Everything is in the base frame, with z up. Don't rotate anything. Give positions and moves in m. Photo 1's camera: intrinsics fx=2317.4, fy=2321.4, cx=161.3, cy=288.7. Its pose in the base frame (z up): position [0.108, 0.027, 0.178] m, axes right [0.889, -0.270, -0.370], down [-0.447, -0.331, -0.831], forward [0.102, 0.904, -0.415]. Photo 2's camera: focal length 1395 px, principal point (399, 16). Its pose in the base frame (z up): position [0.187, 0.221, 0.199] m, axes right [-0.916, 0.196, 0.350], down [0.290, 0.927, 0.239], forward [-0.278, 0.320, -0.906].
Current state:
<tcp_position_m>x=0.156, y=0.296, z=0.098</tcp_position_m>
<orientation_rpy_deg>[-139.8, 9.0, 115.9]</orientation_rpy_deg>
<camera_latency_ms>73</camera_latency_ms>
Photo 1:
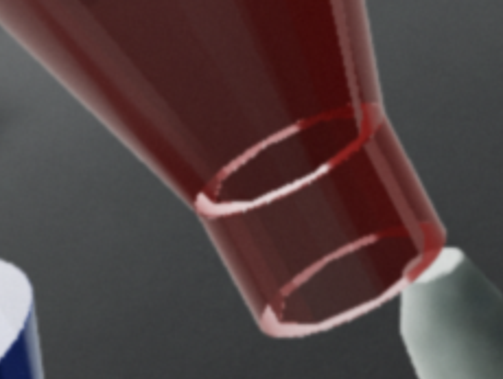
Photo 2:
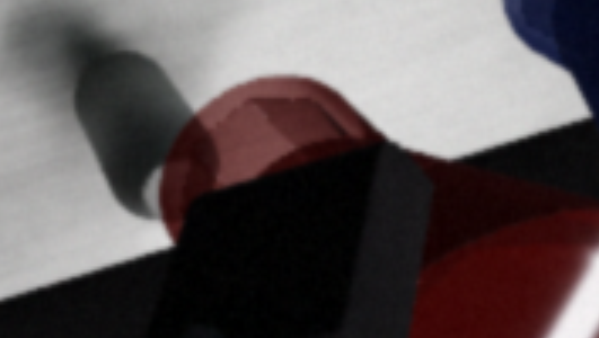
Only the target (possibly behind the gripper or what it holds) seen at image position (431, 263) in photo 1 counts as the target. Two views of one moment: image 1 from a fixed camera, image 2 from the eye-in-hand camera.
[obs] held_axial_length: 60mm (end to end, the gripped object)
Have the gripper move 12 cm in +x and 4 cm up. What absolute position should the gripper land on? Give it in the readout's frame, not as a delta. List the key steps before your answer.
Now at x=0.156, y=0.296, z=0.098
Move by x=0.120, y=0.000, z=0.040
x: 0.156 + 0.120 = 0.276
y: 0.296 + 0.000 = 0.296
z: 0.098 + 0.040 = 0.138
Answer: x=0.276, y=0.296, z=0.138
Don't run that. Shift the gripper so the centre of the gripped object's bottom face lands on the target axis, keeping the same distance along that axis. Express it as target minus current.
x=0.010, y=-0.001, z=0.000
